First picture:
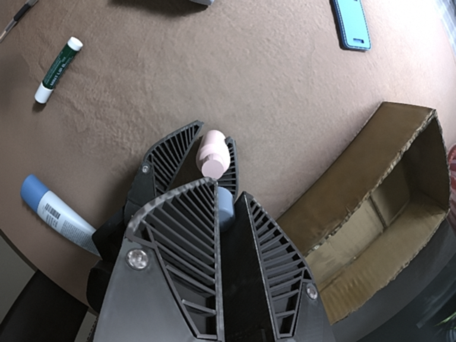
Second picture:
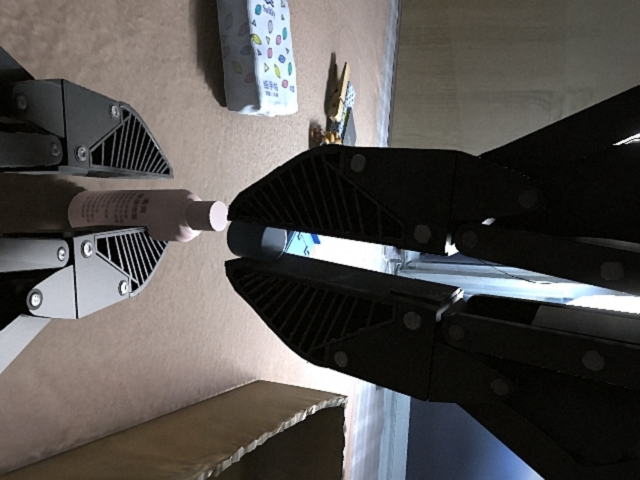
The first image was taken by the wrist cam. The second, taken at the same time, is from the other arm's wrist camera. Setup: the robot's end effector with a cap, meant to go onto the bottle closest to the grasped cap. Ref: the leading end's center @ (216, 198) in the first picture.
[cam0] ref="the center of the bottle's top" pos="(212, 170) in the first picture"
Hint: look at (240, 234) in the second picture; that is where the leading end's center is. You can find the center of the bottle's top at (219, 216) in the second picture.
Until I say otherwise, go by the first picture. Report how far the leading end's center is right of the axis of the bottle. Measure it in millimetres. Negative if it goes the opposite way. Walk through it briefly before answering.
Leading end at (216, 198), bottle at (212, 170)
Gap along the axis ≈ 14.4 mm
Pushed straight on, it lands at (216, 185)
Its miss has a component of 4.3 px right
Scale that way ≈ 1.9 px/mm
Offset = 4.3 / 1.9 = 2.3 mm
Final answer: 2.3

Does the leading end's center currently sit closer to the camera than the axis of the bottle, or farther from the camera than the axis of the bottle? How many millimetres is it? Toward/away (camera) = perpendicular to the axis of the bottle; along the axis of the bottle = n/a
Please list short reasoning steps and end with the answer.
The first picture: leading end at (216, 198), bottle at (212, 170)
The second picture: leading end at (240, 234), bottle at (219, 216)
Let g be the gap along the axis, d the offset away from the first picture's camera, and s the offset to the right in the first picture
s ≈ 2.3 mm
In the first picture it looks 13.3 mm out along the axis: 0.35 g + 0.94 d - 0.03 s = 13.3
In the second picture it looks 7.4 mm out along the axis: 0.79 g - 0.53 d + 0.31 s = 7.4
Solving: g = 14.4 mm, d = 8.9 mm
Final answer: Farther, 8.9 mm

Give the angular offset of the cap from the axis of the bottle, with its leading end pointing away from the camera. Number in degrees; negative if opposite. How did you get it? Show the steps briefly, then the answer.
If it were straight, the cap would be seen about 29° from end-on
It's seen about 39° from end-on
Its tail end leans 39 - 29 = 10° farther from the camera, so its leading end points closer to the camera
Final answer: -10
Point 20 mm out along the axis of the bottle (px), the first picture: (211, 186)
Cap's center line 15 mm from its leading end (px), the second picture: (274, 241)
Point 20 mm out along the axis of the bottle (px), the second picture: (264, 216)
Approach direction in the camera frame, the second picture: [-0.91, -0.03, 0.41]
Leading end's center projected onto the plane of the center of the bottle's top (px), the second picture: (208, 233)
